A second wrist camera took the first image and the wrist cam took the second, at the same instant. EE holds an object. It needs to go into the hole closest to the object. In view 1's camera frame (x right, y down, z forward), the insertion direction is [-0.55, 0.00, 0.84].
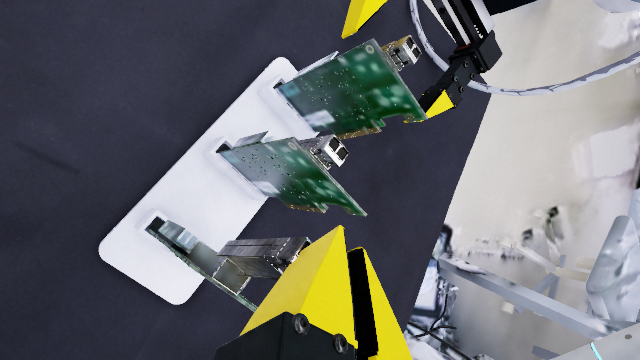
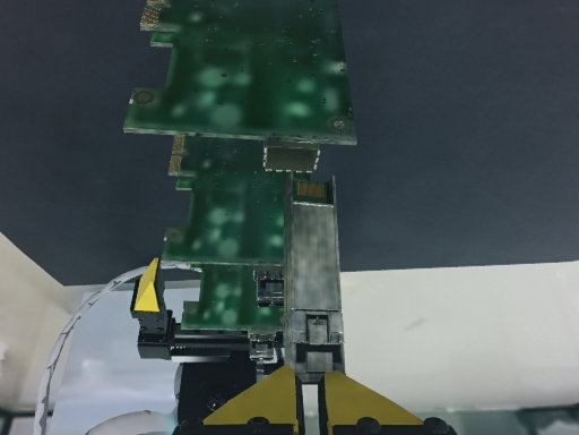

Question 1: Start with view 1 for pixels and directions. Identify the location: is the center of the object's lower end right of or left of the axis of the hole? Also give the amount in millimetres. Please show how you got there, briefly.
Leading end at [232, 257], hole at [231, 276]
Gap along the axis ≈ 1.3 mm
Pushed straight in, it lands at [231, 257]
Its miss has a component of 0.8 px left
Scale that way ≈ 2.23 px/mm
Offset = 0.8 / 2.23 = 0.4 mm
Answer: 0.4 mm left
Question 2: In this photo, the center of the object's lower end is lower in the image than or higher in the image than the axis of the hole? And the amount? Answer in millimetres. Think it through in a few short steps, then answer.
Leading end at [232, 257], hole at [231, 276]
Gap along the axis ≈ 1.3 mm
Pushed straight in, it lands at [231, 257]
Its miss has a component of 19.4 px up in the image
Scale that way ≈ 2.27 px/mm
Offset = 19.4 / 2.27 = 8.5 mm
Answer: 8.5 mm higher
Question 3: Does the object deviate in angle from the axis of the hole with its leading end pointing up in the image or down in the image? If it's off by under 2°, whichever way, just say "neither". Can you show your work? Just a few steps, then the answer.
Leading end at [232, 257]
30 mm back along its center line: [268, 259]
If it were straight, that would be at [259, 273]
The difference has a component of 12.5 px up in the image
At about 2.7 px/mm, that's 12.5 / 2.7 = 4.6 mm
Its rear end leans asin(4.6 / 30) = 9° that way, so its leading end points down in the image
Answer: down
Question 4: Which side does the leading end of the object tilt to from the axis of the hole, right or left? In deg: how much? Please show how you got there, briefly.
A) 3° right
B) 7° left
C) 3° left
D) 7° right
Leading end at [232, 257]
30 mm back along its center line: [268, 259]
If it were straight, that would be at [259, 273]
The difference has a component of 9.0 px right
At about 2.52 px/mm, that's 9.0 / 2.52 = 3.6 mm
Its rear end leans asin(3.6 / 30) = 7° that way, so its leading end points left
Answer: B
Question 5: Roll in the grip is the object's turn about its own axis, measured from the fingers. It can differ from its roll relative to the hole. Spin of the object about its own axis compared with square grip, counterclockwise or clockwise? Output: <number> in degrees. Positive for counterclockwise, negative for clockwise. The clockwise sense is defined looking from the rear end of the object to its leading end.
-15
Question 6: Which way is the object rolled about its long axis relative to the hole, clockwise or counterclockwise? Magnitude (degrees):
8° clockwise
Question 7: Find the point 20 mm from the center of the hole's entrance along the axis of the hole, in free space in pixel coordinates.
[249, 288]
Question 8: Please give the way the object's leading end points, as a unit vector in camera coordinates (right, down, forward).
[-0.64, 0.15, 0.75]
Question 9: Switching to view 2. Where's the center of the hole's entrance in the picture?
[291, 159]
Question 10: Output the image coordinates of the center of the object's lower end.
[308, 177]
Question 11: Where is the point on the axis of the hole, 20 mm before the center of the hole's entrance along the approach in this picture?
[292, 218]
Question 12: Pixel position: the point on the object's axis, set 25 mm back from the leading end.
[311, 259]
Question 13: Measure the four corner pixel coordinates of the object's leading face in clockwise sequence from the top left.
[289, 168], [335, 173], [326, 186], [283, 181]
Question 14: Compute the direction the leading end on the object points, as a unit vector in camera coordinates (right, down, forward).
[-0.01, -0.93, 0.38]
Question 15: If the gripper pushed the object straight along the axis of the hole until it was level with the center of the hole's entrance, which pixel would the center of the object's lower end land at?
[308, 174]
